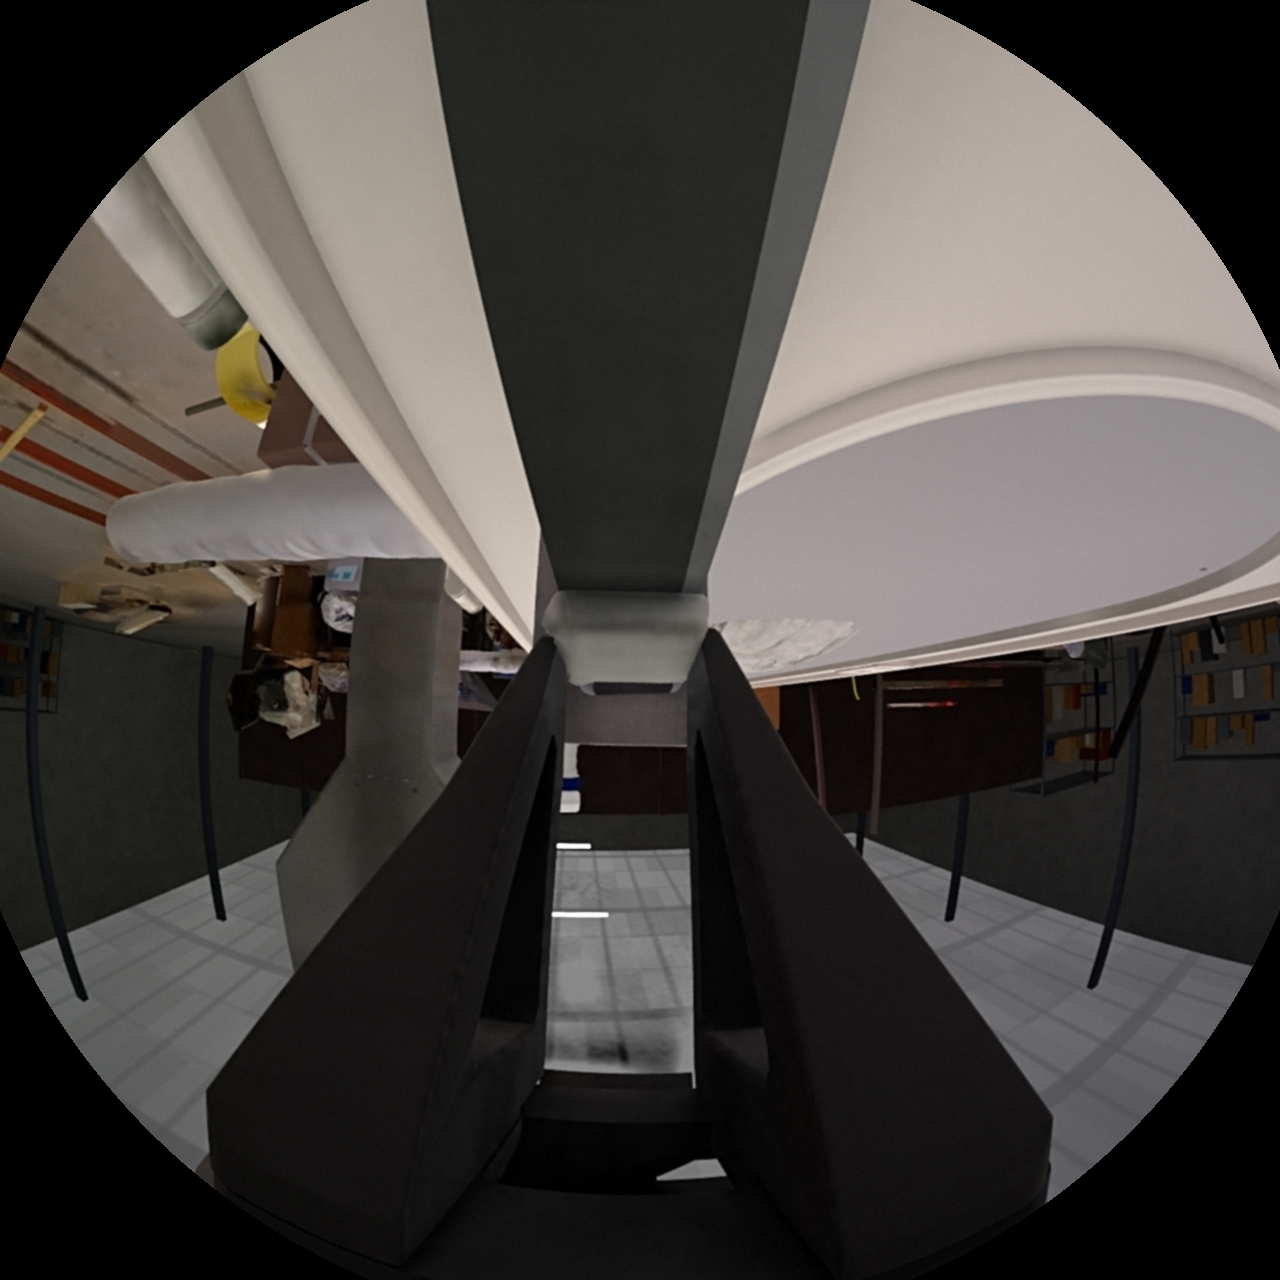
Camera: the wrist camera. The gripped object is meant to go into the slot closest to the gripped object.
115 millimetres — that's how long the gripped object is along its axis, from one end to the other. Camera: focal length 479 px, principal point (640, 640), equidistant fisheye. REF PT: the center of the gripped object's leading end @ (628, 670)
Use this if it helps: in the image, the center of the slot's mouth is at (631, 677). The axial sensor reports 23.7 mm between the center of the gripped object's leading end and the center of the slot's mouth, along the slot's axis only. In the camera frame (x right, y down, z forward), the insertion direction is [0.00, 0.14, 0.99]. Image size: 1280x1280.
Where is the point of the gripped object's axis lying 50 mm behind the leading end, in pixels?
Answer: (632, 507)
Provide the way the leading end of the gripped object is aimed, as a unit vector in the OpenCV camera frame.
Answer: [-0.03, 0.34, 0.94]
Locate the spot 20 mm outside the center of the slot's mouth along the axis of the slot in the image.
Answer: (629, 670)
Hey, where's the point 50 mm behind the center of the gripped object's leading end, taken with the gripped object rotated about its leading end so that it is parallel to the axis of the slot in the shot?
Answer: (616, 622)
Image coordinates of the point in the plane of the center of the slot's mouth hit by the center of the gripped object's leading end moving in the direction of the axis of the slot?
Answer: (630, 678)
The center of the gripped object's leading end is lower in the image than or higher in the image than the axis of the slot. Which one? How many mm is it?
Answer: lower, 0.3 mm
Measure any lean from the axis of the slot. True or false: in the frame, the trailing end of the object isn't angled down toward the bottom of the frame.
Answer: True
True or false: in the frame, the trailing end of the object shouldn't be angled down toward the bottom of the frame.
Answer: False
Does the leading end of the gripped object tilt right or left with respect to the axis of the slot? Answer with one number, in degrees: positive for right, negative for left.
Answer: -1.4
